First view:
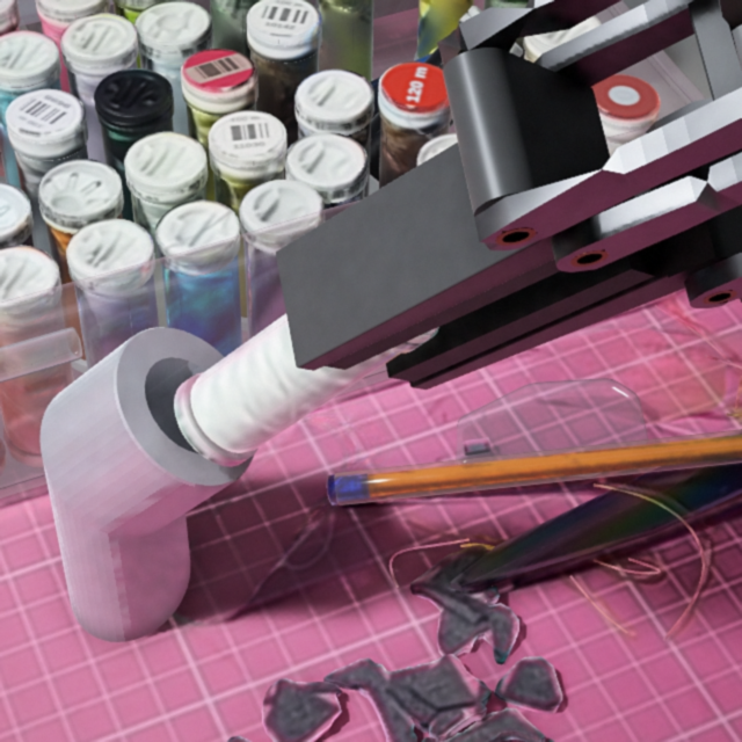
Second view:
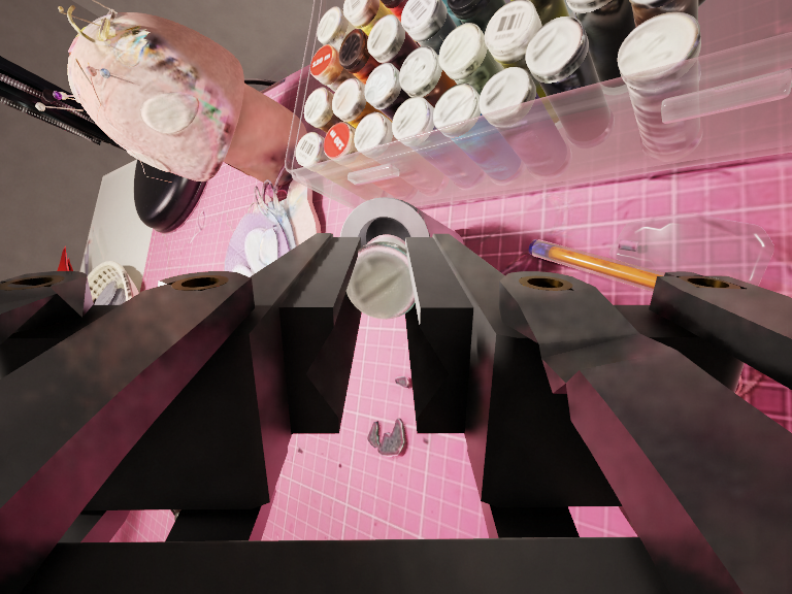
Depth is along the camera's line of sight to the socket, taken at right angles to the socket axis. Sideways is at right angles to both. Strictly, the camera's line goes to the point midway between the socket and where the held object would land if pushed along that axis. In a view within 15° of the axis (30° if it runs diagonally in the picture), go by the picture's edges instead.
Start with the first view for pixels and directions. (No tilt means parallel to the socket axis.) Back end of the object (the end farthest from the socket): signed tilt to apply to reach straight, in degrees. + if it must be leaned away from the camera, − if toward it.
-4°
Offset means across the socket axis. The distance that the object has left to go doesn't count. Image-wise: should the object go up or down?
Up
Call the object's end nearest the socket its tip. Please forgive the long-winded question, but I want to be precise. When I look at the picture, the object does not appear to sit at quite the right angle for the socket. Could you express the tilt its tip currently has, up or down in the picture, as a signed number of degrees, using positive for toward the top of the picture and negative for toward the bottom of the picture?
-2°
